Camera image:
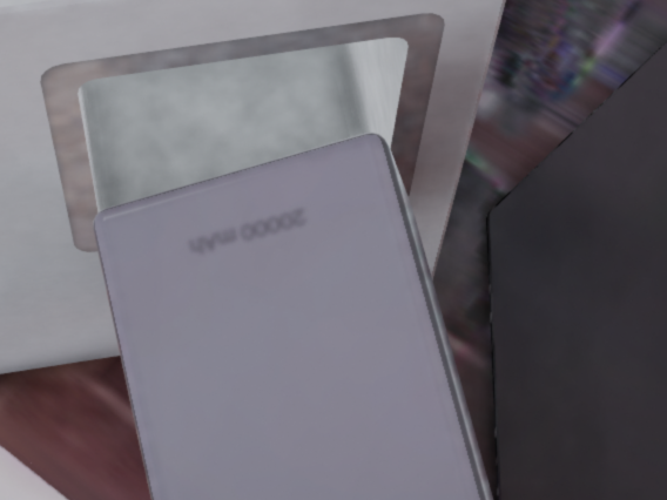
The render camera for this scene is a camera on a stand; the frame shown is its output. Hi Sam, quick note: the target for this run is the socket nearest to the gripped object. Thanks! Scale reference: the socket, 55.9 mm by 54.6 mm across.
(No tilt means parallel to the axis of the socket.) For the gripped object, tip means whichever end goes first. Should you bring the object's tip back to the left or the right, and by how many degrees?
The right, 2°
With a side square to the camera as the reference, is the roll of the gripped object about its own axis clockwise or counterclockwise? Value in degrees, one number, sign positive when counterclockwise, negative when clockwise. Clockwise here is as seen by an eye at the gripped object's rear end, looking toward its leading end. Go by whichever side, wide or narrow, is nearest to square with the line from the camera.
7
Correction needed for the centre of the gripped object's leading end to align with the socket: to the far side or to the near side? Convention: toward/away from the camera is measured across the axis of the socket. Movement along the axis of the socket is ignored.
near side
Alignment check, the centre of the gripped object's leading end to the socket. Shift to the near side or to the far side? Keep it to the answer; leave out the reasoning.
near side
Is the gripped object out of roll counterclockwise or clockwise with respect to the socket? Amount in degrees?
counterclockwise, 14 degrees
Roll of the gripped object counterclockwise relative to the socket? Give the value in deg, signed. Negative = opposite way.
14
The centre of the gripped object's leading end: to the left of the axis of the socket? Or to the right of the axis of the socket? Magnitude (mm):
right, 0.7 mm
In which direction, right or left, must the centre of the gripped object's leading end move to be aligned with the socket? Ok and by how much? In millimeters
left, 0.7 mm
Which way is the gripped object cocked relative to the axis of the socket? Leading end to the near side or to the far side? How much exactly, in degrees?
near side, 12 degrees
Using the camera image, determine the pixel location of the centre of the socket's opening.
(243, 144)
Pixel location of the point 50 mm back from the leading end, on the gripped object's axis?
(326, 475)
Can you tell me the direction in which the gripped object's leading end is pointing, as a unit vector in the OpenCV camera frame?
[-0.22, -0.94, 0.27]
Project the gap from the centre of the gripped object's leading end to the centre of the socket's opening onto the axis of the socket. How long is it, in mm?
10.2 mm
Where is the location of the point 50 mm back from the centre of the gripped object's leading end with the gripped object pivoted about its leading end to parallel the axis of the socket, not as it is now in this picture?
(312, 464)
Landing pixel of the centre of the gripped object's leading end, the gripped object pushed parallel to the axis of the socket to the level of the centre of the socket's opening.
(249, 154)
